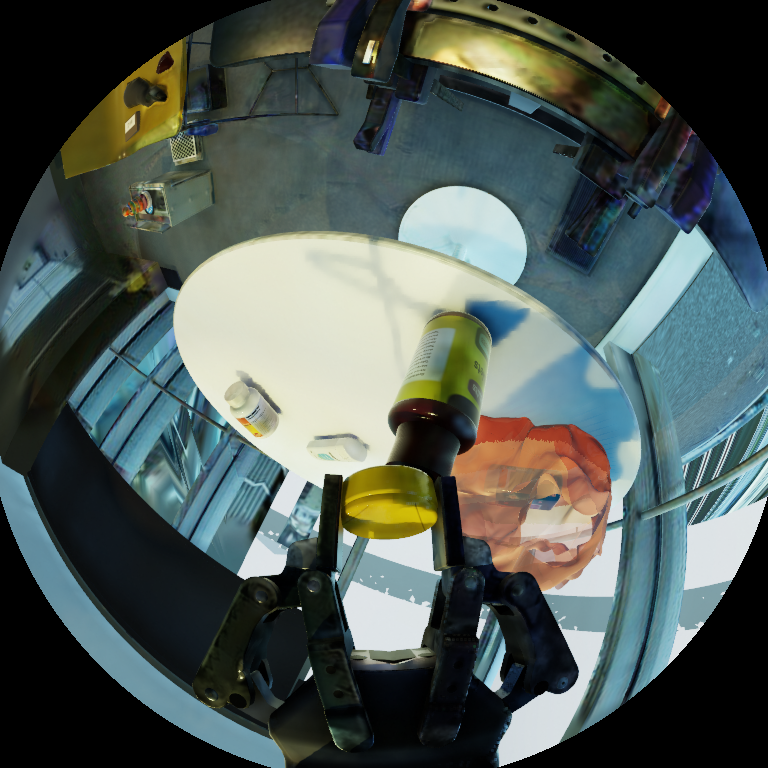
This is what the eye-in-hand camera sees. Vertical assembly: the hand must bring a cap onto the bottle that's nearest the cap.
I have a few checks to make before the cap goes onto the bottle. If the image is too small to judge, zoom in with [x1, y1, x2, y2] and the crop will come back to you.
[300, 370, 490, 560]
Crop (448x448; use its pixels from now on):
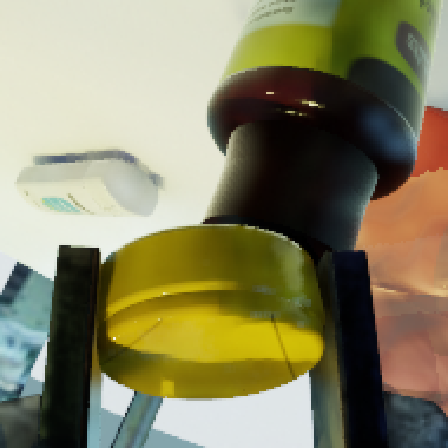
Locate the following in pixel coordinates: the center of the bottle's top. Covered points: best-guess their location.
(273, 251)
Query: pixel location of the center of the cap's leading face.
(206, 285)
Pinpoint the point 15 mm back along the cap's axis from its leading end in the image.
(209, 358)
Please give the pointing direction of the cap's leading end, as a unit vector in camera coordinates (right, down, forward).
[-0.03, -0.62, 0.79]
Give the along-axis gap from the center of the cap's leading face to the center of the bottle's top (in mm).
15.3 mm
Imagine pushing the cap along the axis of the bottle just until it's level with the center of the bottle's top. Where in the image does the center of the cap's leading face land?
(233, 213)
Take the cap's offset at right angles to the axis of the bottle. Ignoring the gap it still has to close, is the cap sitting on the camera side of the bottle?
Yes
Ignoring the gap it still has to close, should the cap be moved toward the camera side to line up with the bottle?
No
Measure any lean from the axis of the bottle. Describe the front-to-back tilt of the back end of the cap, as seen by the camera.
Leaning toward the camera
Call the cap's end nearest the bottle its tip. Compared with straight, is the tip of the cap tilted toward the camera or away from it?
The tip is tilted 17° away from the camera.
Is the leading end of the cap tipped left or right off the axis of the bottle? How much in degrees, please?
left, 21°
